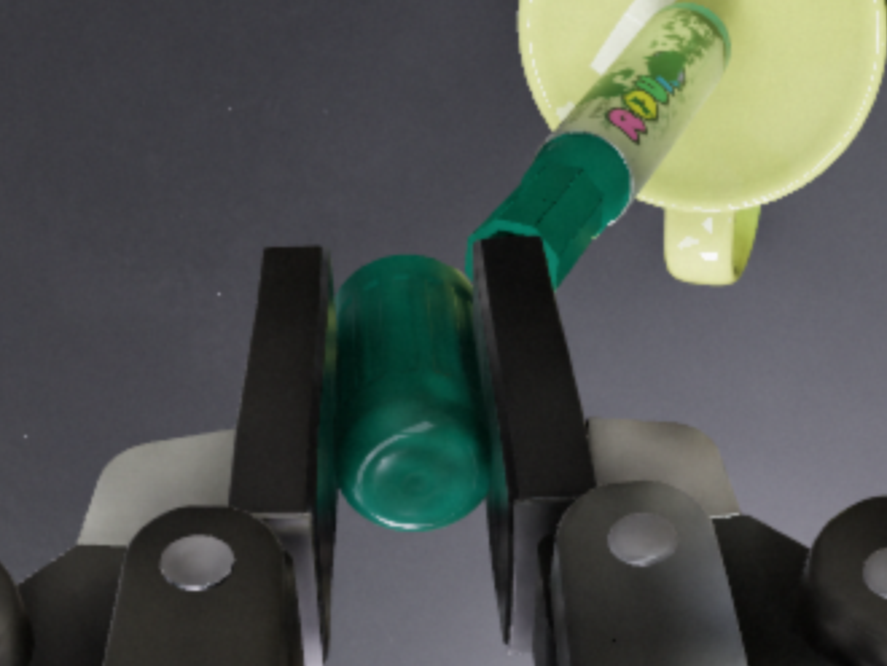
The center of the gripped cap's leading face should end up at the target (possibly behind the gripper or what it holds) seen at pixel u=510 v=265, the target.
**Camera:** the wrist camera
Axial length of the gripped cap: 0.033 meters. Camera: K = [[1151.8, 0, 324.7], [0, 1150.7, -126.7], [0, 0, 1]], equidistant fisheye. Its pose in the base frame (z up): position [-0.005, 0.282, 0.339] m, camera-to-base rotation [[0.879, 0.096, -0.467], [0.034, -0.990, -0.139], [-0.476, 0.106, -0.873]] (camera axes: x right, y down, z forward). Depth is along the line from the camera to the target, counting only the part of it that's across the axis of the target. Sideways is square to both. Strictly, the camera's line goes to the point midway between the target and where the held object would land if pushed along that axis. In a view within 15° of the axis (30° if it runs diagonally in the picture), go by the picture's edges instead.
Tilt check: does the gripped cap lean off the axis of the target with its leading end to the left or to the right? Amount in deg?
left, 20°

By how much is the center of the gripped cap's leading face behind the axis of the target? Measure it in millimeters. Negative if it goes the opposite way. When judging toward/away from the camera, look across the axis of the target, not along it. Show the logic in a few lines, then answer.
Leading end at (405, 319), target at (510, 265)
Gap along the axis ≈ 18.5 mm
Pushed straight on, it lands at (466, 257)
Its miss has a component of 22.7 px away from the viewer
Scale that way ≈ 6.65 px/mm
Offset = 22.7 / 6.65 = 3.4 mm
Answer: +3.4

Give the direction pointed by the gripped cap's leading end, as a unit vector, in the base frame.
[-0.45, -0.06, -0.89]

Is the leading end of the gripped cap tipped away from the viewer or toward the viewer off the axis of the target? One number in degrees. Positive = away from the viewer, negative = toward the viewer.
+18

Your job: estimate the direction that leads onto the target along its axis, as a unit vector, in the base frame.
[0.00, 0.00, -1.00]

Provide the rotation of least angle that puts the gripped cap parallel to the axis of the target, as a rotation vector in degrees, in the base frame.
[3, -27, 0]

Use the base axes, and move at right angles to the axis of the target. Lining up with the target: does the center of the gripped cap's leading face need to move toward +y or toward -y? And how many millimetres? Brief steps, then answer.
Move to the right ≈ 5.0 mm, along [0.85, -0.53, 0.00]
Move away from the viewer ≈ -3.4 mm, along [-0.53, -0.85, 0.00]
y: 5.0 × -0.53 + -3.4 × -0.85 = 0.2 mm
Answer: +y, 0.2 mm
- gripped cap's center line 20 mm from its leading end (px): (413, 408)
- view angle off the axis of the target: 32°
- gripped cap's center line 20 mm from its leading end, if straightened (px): (322, 402)
